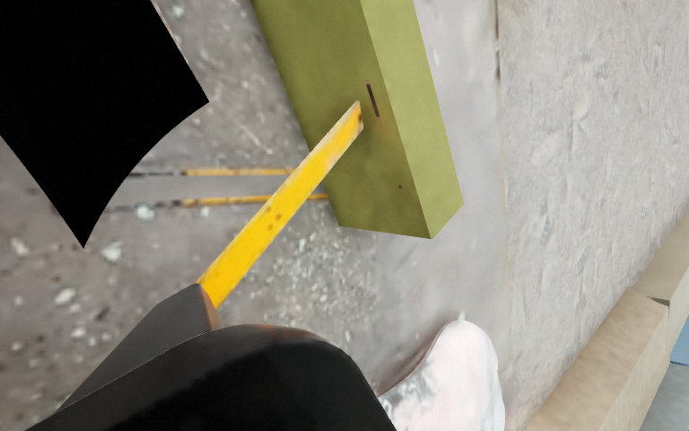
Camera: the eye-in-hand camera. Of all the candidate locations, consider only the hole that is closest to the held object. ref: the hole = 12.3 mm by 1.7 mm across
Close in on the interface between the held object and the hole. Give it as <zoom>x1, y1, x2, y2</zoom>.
<zoom>260, 40, 400, 180</zoom>
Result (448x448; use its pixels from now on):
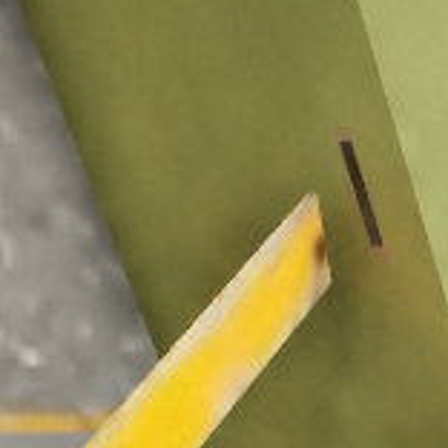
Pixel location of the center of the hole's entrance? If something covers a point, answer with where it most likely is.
x=361, y=194
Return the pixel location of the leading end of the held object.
x=321, y=237
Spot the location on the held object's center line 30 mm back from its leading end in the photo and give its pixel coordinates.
x=196, y=388
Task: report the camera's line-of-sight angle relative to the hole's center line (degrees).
44°
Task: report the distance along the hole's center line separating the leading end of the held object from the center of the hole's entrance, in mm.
3 mm
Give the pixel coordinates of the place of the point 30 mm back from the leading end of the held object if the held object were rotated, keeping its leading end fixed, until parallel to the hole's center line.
x=145, y=364
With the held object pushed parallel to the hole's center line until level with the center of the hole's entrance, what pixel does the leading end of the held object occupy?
x=336, y=226
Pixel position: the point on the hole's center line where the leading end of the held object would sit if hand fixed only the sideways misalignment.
x=346, y=205
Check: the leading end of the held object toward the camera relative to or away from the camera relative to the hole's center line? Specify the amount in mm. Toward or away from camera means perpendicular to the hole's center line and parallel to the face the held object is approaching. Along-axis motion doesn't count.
Away, 6 mm
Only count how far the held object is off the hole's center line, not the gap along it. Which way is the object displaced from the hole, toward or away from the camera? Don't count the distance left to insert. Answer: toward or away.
away
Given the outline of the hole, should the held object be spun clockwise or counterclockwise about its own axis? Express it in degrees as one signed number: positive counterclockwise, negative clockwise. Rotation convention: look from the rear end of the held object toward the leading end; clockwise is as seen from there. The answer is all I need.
14
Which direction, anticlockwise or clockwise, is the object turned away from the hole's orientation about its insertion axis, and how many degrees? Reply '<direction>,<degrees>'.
clockwise,14
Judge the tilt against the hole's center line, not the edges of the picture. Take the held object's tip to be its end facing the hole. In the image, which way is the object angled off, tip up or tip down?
Tip up
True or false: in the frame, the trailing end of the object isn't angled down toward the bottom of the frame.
False
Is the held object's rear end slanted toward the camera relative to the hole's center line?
Yes
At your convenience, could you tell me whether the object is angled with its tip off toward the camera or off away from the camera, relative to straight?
Away
